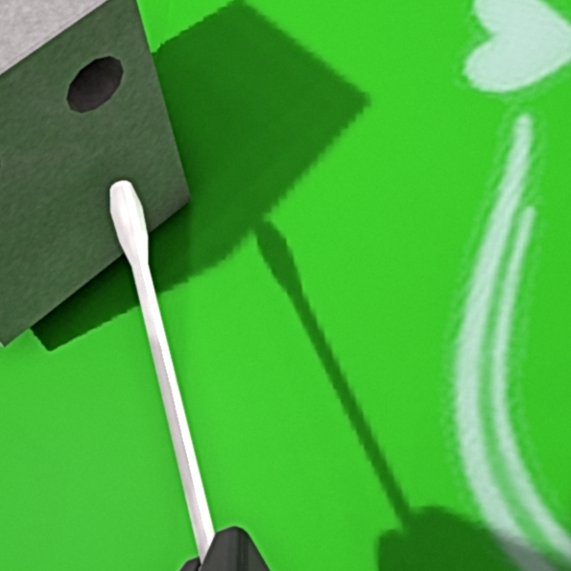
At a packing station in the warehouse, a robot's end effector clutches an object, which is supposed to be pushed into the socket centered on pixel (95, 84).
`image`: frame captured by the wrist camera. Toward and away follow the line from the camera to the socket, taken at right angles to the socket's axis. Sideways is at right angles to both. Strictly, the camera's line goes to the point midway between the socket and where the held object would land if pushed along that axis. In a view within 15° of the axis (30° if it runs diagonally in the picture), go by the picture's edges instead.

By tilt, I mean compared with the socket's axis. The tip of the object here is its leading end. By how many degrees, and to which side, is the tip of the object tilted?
23° to the right

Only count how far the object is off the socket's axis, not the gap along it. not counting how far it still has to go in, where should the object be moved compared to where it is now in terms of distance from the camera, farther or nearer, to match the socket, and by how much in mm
nearer, 14.9 mm
